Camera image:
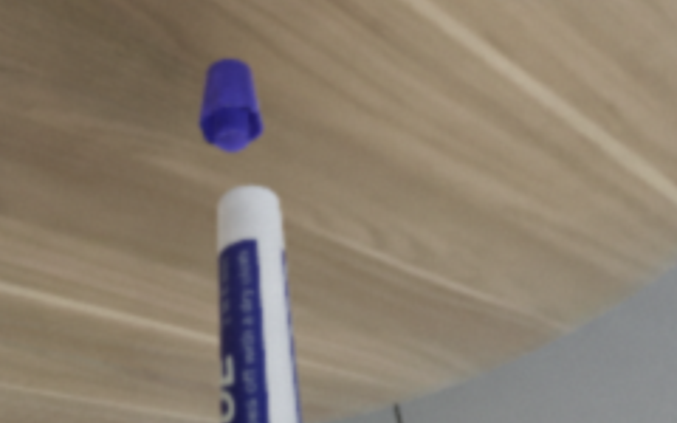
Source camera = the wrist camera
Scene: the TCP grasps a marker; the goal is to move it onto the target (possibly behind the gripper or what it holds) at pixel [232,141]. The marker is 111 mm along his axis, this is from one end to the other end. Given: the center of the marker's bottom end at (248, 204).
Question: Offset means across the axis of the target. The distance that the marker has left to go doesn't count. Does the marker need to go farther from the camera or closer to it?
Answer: Closer to the camera, by 6 mm.

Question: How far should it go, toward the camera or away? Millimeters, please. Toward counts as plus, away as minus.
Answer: +6 mm

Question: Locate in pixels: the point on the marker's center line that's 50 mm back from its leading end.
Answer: (258, 380)

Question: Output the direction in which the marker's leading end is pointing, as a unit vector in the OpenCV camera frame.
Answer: [-0.10, -0.71, 0.70]

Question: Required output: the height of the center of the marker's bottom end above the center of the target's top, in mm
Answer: 19 mm

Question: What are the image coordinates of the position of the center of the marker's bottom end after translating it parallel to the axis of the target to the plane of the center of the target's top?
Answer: (245, 154)

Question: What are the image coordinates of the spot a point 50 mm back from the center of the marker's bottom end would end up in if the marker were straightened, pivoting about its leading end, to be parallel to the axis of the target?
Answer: (260, 381)
